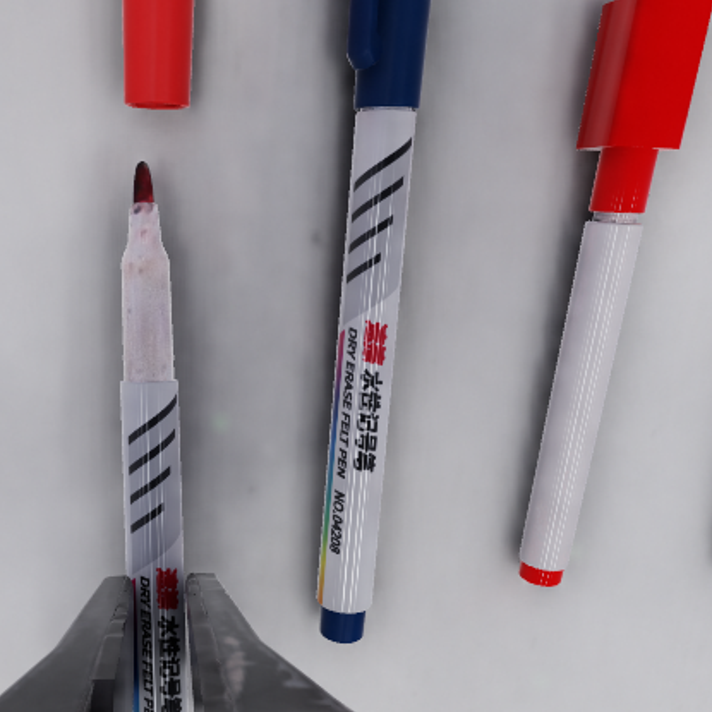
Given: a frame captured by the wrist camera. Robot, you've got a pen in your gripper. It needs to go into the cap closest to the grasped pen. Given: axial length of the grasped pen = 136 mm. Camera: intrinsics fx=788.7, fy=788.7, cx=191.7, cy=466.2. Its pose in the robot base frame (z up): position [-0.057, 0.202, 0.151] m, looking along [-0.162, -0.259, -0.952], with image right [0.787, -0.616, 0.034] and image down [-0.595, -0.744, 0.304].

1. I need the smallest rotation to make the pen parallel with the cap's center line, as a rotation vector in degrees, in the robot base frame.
[8, -6, -3]

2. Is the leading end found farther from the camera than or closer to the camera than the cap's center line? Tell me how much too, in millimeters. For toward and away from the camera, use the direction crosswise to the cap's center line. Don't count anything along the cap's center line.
Unclear from this view: somewhere between 8 mm closer and 5 mm farther. I'd look again from closer, or from another side.

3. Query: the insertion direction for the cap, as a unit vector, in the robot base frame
[0.64, 0.77, 0.03]

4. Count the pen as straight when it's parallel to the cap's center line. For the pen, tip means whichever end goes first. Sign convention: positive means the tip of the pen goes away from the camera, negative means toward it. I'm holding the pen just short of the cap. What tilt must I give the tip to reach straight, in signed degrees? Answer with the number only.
-10.0

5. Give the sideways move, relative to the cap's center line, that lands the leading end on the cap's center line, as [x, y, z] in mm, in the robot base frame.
[1.8, -1.4, -2.1]

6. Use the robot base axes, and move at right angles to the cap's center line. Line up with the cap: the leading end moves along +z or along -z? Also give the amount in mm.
Unclear from this view: somewhere between 12 mm -z and 0 mm. I'd look again from closer, or from another side.

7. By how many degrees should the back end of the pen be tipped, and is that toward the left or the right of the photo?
2.4°, toward the left.

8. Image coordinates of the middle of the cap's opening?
[156, 106]

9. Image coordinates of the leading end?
[142, 161]

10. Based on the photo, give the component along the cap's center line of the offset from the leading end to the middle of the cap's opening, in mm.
9 mm

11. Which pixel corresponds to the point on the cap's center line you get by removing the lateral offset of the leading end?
[156, 162]

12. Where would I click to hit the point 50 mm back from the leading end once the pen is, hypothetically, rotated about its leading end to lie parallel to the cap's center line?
[140, 447]

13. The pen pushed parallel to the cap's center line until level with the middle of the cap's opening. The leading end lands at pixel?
[142, 104]
